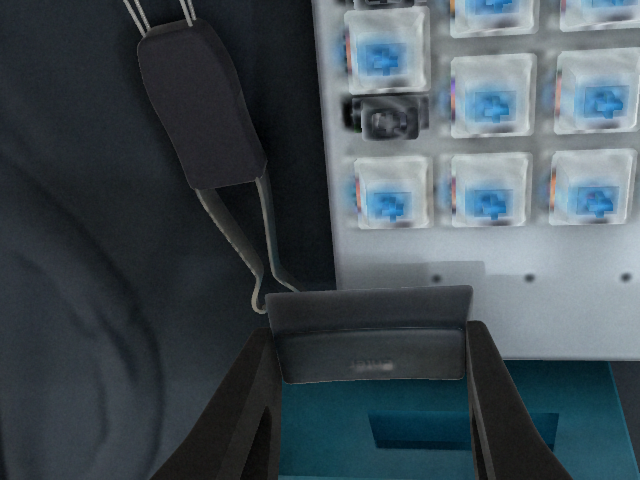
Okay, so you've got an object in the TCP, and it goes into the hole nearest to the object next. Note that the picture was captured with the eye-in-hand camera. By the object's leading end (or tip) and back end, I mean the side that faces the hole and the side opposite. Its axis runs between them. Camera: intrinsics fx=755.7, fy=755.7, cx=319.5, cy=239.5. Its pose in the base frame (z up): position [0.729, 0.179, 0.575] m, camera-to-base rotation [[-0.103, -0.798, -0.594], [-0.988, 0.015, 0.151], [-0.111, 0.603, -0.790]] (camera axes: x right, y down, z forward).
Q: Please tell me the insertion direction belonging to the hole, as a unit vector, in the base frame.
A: [-1.00, 0.00, 0.00]
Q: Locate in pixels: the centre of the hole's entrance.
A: [462, 430]
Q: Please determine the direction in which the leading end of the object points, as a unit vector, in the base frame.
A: [-1.00, -0.02, 0.02]
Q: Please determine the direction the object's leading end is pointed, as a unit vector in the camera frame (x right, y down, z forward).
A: [0.12, 0.81, 0.57]
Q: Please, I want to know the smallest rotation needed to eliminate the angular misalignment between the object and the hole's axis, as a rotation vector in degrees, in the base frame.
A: [0, -1, -1]
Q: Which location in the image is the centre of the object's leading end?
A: [373, 370]
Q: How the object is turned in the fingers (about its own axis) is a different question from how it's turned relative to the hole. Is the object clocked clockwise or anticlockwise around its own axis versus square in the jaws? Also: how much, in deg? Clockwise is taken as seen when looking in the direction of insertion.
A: 1° anticlockwise
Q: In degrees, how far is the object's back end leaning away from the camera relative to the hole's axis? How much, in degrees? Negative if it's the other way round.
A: +1
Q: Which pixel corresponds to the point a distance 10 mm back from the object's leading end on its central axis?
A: [369, 334]
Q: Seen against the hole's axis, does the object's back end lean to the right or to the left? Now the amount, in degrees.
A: 1° left
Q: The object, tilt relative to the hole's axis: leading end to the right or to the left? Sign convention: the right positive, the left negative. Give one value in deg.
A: +1
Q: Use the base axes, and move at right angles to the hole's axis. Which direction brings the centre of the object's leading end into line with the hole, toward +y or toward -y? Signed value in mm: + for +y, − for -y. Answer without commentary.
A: -18
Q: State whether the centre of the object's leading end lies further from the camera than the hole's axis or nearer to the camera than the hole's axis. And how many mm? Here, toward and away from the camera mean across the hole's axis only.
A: 2 mm nearer
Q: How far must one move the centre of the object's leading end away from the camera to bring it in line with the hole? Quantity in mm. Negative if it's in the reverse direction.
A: +2
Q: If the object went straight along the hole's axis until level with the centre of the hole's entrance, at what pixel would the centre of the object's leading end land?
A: [379, 438]
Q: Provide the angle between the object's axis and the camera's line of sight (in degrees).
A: 45
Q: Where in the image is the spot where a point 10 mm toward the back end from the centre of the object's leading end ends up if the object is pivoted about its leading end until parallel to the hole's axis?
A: [370, 335]
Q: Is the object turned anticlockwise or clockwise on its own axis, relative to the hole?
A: anticlockwise
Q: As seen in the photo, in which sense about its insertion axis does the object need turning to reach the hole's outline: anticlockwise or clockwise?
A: clockwise
